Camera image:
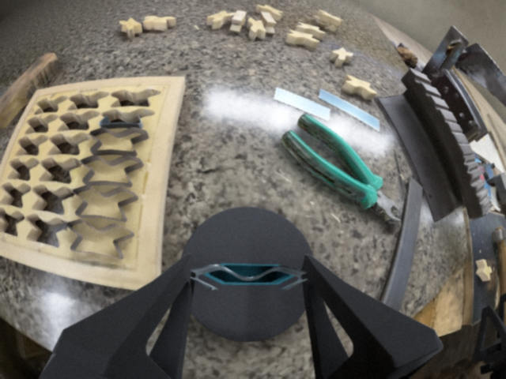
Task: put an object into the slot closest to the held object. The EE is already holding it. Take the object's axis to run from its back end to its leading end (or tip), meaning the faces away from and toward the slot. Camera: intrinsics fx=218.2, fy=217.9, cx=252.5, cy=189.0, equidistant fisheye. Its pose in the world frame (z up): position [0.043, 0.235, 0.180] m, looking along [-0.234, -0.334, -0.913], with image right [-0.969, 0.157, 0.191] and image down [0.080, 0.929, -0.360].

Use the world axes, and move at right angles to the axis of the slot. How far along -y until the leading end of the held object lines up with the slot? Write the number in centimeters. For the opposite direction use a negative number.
0.17

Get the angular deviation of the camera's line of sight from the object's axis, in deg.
3

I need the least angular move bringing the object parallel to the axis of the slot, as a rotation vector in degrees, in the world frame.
[-7, -8, 0]

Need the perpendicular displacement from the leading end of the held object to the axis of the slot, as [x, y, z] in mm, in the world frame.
[-8.3, -1.7, 0.0]

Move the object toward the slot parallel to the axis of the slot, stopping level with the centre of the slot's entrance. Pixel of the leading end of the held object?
[240, 278]

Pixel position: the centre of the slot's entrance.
[251, 274]

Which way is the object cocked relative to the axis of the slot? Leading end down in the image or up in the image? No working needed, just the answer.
down

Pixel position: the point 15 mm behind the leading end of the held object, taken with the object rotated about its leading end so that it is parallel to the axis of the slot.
[253, 281]

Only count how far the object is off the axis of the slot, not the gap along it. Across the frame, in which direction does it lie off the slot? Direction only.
left

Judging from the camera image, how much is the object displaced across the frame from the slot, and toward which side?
7.9 mm toward the left

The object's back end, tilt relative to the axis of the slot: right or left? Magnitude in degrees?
9° left

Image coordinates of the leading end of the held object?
[248, 280]

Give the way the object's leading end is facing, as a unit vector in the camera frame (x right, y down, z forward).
[-0.03, 0.45, 0.89]

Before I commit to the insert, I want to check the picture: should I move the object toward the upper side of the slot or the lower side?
Move it toward the upper side in the picture.

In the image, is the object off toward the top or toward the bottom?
Bottom
